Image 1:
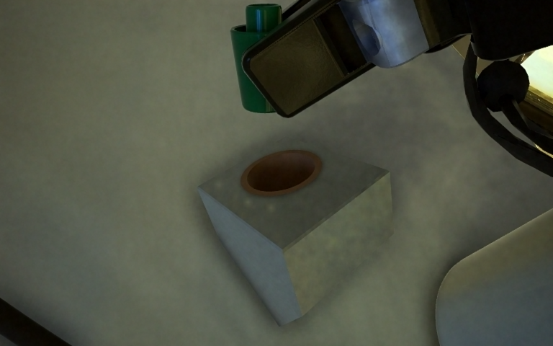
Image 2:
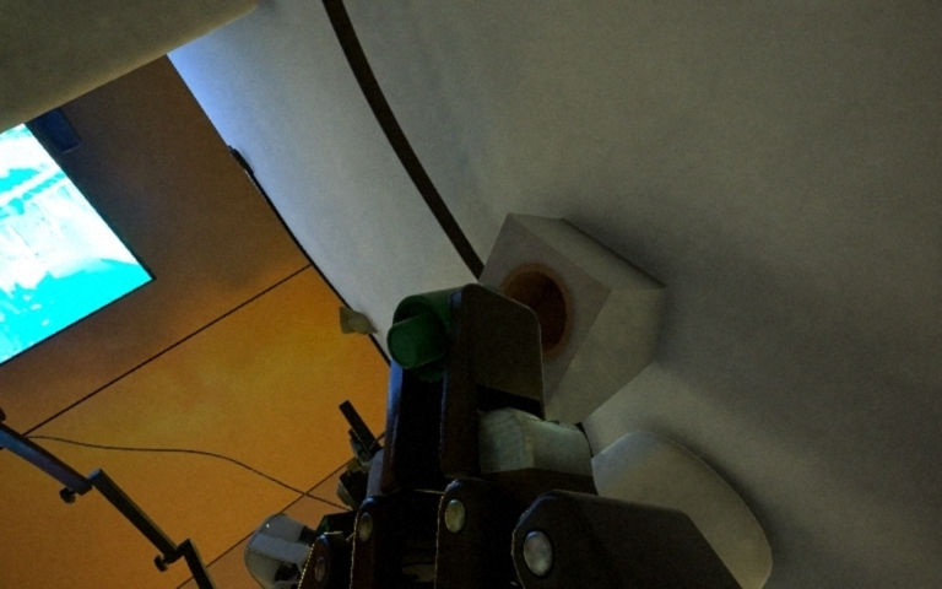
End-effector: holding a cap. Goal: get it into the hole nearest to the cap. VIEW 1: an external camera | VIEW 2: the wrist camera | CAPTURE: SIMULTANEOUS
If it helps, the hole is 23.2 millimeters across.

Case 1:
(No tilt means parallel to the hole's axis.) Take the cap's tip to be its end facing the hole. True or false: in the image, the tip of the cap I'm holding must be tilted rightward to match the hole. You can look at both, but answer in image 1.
True
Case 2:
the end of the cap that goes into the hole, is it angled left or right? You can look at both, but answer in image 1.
left
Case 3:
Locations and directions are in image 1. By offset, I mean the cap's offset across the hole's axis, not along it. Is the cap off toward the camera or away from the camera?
away from the camera
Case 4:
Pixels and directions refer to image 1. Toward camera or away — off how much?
4.4 mm away from the camera.
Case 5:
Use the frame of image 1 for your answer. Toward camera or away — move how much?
4.4 mm toward the camera.
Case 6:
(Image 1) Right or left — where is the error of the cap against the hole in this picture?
Right
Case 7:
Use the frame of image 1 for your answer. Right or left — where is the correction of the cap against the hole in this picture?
Left
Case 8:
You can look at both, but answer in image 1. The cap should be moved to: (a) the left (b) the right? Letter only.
a
